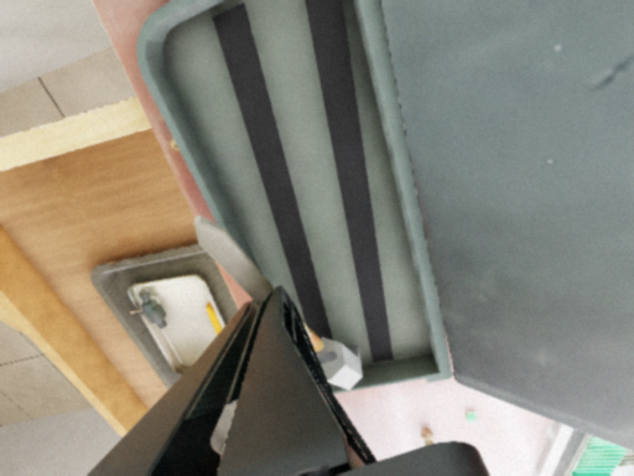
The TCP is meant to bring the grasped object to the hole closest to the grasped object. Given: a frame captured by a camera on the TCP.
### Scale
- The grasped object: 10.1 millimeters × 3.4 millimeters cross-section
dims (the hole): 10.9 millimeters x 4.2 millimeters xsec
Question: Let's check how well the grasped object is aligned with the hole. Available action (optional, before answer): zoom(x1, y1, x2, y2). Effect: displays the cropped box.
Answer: zoom(230, 300, 360, 430)
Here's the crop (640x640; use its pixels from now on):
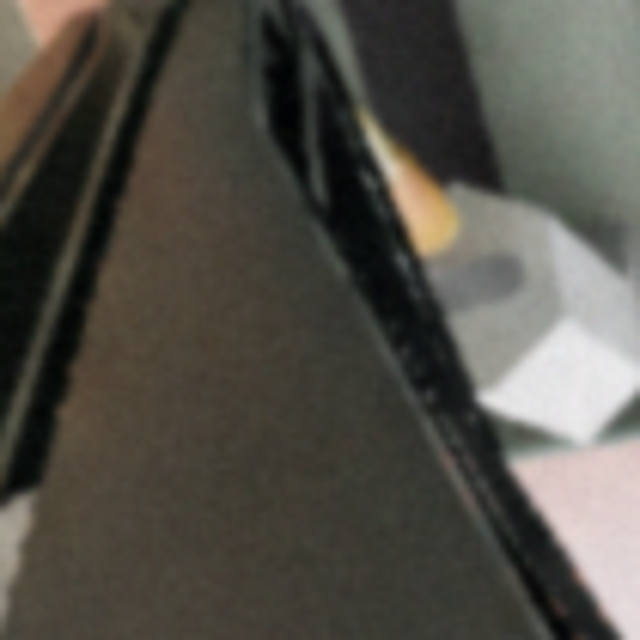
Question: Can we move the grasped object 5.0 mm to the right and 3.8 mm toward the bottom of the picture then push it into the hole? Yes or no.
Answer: No. Swing the grasped object's back end 4 degrees to the right and 12 degrees toward the bottom of the picture, pivoting on its leading end. Turn it 7 degrees clockwise, as seen from its back end. Then make that move, and guide it straight in.
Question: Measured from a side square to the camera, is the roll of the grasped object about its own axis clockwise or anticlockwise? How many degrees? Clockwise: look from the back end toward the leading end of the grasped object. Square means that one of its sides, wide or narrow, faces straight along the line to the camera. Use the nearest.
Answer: 27 degrees clockwise
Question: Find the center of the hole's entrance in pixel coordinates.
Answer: (468, 285)
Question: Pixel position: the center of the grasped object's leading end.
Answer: (412, 244)
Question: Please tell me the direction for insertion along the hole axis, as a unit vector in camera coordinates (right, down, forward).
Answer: [0.32, 0.49, 0.81]
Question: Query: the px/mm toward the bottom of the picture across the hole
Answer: 11.3
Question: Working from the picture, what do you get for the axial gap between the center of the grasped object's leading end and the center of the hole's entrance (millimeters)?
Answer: 1.3
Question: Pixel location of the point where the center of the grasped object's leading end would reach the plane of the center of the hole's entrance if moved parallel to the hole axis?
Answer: (417, 247)
